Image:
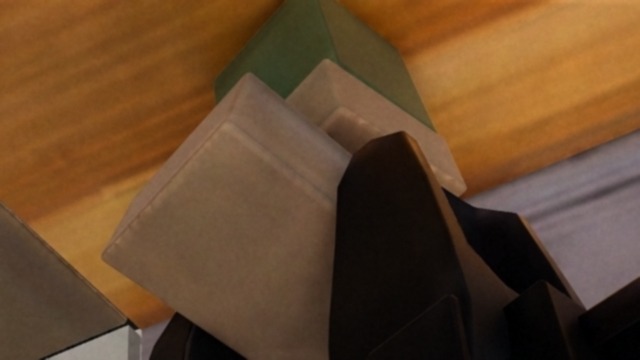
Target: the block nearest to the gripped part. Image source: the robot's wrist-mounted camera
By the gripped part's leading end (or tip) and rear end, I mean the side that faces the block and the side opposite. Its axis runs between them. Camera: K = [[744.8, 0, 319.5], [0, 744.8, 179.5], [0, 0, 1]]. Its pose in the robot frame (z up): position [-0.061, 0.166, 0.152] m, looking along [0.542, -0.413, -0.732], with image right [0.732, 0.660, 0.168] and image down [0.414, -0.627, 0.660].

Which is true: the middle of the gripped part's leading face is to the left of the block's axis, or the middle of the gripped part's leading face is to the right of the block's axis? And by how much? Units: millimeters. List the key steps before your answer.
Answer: Leading end at [346, 257], block at [347, 208]
Gap along the axis ≈ 11.8 mm
Pushed straight on, it lands at [331, 203]
Its miss has a component of 13.7 px left
Scale that way ≈ 6.15 px/mm
Offset = 13.7 / 6.15 = 2.2 mm
So: 2.2 mm left
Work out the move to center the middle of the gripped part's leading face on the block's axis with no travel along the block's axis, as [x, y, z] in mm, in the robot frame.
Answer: [3.0, 0.6, 0.0]
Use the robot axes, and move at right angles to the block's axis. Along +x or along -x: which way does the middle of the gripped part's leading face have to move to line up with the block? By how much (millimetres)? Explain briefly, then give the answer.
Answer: Move right ≈ 2.2 mm, along [0.59, 0.81, 0.00]
Move to the far side ≈ 2.0 mm, along [0.81, -0.59, 0.00]
x: 2.2 × 0.59 + 2.0 × 0.81 = 2.9 mm
So: 2.9 mm +x
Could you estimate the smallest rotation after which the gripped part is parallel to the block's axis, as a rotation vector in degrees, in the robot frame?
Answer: [-3, 18, 0]
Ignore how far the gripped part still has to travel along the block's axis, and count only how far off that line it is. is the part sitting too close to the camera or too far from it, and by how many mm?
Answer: too close to the camera, 2.0 mm
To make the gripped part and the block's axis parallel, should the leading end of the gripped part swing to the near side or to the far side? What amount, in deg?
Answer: 13 degrees to the near side
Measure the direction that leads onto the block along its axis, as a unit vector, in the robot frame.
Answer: [0.00, 0.00, -1.00]
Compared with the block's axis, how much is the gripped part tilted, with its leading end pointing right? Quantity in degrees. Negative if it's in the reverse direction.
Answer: +13
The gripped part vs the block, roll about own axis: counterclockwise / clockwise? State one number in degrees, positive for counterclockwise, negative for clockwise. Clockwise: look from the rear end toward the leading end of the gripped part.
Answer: +1
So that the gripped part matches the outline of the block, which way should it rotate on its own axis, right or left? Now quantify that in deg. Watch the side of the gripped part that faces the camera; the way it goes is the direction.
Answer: 1 degree right
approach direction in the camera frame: [-0.17, -0.66, 0.73]
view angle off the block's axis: 46 degrees
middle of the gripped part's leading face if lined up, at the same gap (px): [362, 262]
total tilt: 18 degrees
